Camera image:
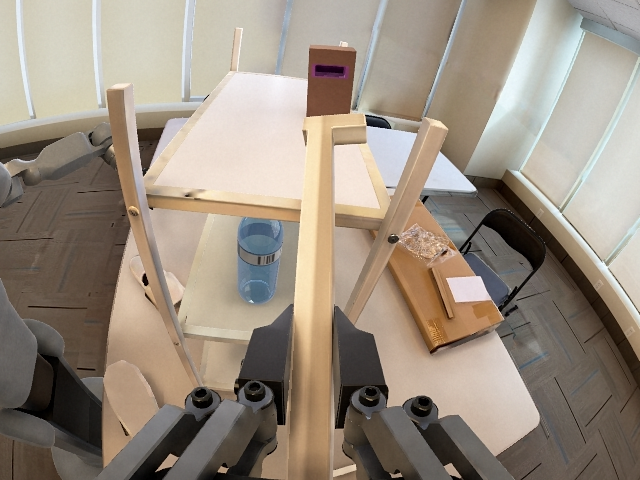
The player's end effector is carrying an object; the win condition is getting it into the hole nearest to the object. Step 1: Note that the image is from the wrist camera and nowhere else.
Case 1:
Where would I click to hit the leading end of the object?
(334, 123)

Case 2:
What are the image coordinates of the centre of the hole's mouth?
(330, 71)

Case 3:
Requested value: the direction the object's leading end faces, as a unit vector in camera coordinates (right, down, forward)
[0.02, -0.83, 0.55]

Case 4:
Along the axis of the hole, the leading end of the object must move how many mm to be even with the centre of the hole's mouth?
Hard to tell from nearly end-on: about 220 to 266 mm. A look from the side would settle it.

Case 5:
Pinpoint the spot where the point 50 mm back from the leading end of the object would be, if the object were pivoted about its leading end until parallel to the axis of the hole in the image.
(338, 155)

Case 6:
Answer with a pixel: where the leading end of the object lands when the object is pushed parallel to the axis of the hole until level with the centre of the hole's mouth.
(327, 63)

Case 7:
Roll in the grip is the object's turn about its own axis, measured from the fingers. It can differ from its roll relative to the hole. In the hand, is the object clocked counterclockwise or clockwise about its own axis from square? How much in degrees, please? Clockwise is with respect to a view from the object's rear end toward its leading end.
Counterclockwise, 10°

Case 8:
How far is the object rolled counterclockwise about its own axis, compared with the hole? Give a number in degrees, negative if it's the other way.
10

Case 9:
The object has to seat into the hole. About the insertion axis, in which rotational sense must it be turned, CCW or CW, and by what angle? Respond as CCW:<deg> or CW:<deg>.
CW:10

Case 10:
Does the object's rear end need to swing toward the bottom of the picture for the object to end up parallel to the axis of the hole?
No

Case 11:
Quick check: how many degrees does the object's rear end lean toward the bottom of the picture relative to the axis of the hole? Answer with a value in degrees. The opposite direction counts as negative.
13

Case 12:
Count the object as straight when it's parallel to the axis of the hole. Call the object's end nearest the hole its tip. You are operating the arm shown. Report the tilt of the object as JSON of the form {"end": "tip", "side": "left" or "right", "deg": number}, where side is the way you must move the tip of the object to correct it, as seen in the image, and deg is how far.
{"end": "tip", "side": "left", "deg": 2}

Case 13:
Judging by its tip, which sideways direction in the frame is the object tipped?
Right

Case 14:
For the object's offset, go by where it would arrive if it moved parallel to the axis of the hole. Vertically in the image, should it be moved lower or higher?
Lower

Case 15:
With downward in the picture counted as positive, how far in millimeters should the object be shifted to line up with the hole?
+12 mm
